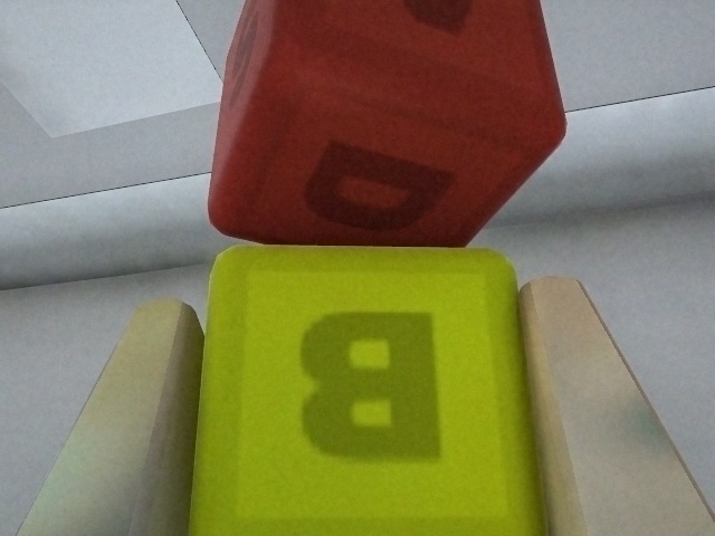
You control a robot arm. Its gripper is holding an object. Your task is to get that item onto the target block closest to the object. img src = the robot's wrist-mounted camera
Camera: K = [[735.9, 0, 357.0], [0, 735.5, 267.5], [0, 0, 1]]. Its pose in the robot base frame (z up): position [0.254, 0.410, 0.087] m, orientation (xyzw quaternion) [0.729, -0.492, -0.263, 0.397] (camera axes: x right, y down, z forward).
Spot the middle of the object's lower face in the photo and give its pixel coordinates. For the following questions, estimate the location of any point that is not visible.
(357, 299)

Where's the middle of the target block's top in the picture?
(374, 193)

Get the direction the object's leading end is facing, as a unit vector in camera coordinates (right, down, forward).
[-0.02, -0.89, 0.45]

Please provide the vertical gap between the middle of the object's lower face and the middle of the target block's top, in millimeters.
5

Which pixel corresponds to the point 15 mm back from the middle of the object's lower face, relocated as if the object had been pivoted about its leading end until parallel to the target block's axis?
(357, 407)

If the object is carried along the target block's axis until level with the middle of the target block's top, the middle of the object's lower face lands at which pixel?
(356, 264)

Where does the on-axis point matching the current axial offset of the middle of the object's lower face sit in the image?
(375, 231)

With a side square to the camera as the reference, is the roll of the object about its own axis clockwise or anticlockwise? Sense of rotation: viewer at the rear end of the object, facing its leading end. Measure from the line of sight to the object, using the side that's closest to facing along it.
clockwise

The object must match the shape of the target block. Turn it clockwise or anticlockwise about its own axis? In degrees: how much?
19 deg clockwise

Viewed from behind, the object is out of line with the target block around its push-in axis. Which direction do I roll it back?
Clockwise

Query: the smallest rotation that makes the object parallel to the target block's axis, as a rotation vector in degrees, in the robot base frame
[-3, 6, 0]

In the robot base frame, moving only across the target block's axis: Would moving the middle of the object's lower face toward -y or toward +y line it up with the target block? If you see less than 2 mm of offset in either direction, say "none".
+y

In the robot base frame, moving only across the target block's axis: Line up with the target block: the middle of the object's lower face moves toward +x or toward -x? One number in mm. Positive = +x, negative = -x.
+15

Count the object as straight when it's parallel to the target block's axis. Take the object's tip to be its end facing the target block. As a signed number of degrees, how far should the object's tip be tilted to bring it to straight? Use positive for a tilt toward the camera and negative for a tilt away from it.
-6°

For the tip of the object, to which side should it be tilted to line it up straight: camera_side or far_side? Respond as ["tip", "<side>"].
["tip", "far_side"]

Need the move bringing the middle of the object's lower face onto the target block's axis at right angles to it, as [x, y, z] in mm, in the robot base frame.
[14.8, 3.8, 0.0]

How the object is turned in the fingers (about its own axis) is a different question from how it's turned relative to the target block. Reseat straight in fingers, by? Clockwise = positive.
-8°

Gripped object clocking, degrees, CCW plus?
-8°

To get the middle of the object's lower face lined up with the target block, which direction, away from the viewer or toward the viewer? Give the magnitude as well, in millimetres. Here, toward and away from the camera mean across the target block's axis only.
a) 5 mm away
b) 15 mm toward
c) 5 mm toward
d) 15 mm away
b

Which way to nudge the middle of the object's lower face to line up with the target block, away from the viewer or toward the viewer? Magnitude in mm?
15 mm toward
